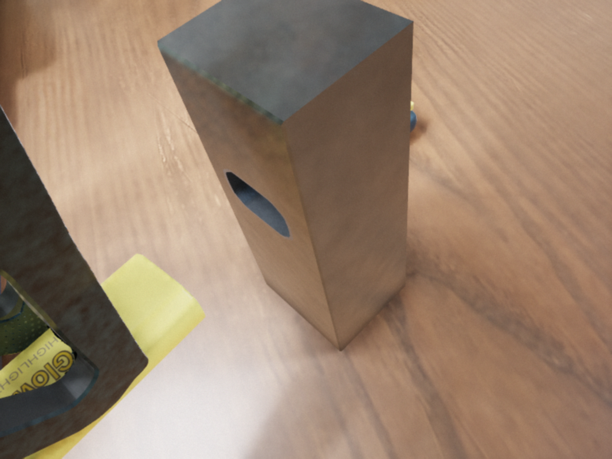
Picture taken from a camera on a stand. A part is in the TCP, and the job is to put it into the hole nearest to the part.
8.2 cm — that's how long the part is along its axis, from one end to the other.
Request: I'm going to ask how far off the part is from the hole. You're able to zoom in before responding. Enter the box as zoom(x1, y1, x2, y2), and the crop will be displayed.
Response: zoom(20, 50, 360, 390)
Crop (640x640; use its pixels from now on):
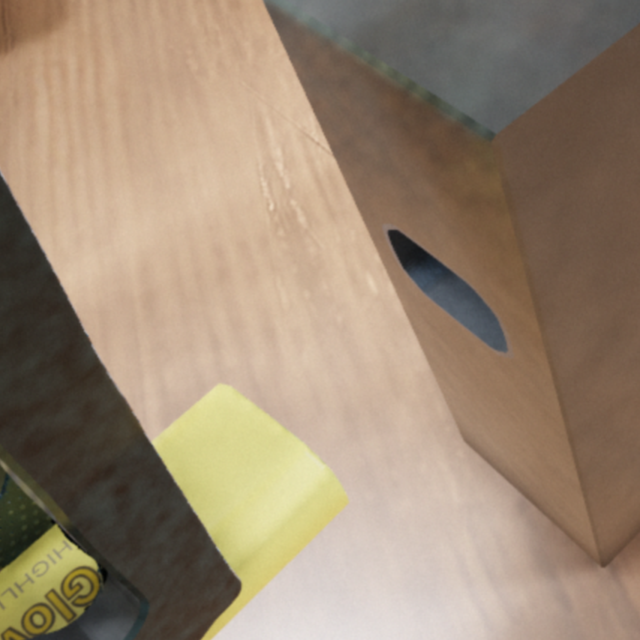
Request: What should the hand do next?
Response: Tilt the part's rear end 2.8° toward the top of the picture and 7.8° away from the viewer, pivoting on its leading end. Move the part 2 mm toward the top of the picture and 7 mm away from the viewer. Then slide it straight in.
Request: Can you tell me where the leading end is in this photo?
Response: [284, 441]
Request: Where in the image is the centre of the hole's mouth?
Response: [446, 290]
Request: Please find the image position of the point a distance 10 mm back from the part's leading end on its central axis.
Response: [224, 496]
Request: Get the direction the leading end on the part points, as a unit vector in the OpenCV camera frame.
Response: [0.63, -0.64, 0.43]
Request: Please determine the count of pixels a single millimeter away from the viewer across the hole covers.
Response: 1.8
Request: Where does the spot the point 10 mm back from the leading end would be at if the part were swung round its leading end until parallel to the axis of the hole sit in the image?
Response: [221, 493]
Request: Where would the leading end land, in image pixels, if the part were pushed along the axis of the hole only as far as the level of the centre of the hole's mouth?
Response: [464, 291]
